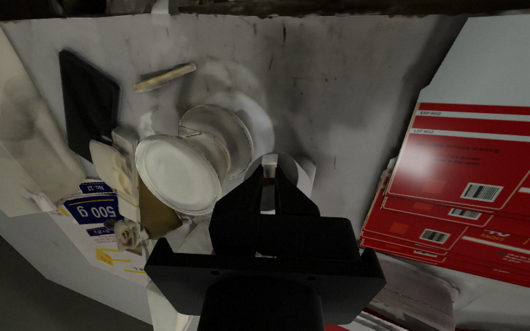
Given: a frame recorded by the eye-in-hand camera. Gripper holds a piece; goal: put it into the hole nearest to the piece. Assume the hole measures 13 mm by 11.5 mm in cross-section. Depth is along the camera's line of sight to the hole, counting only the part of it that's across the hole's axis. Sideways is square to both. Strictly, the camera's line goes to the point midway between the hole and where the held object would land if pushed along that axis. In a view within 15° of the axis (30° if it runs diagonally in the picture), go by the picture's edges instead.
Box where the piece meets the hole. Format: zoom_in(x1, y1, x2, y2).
zoom_in(220, 120, 320, 220)
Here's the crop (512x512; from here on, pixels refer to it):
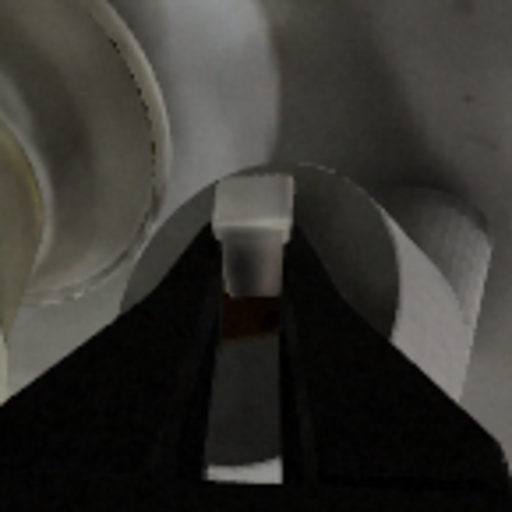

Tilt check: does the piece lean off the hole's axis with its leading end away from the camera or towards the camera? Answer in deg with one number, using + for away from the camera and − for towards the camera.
19

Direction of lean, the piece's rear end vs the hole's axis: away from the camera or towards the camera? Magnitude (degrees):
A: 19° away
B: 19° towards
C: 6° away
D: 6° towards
B

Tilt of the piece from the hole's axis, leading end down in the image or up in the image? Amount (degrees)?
Down, 20°

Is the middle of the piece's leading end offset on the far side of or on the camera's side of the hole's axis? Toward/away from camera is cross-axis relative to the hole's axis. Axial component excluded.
Camera's side

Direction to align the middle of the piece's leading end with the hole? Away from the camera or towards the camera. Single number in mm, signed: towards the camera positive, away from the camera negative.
-1.3

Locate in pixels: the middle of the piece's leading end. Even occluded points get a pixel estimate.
[254, 276]

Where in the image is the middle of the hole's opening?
[248, 306]

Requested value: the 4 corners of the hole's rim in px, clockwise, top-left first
[218, 284], [280, 271], [279, 330], [216, 341]

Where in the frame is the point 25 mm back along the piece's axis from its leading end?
[250, 204]

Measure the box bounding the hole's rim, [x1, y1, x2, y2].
[216, 271, 280, 341]

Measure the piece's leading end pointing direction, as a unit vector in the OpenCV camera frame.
[0.04, 0.49, 0.87]

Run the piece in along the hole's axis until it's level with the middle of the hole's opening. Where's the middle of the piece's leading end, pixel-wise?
[269, 287]

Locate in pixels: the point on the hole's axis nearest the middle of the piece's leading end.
[233, 295]

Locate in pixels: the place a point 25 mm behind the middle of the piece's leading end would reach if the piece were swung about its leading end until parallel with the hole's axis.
[179, 218]
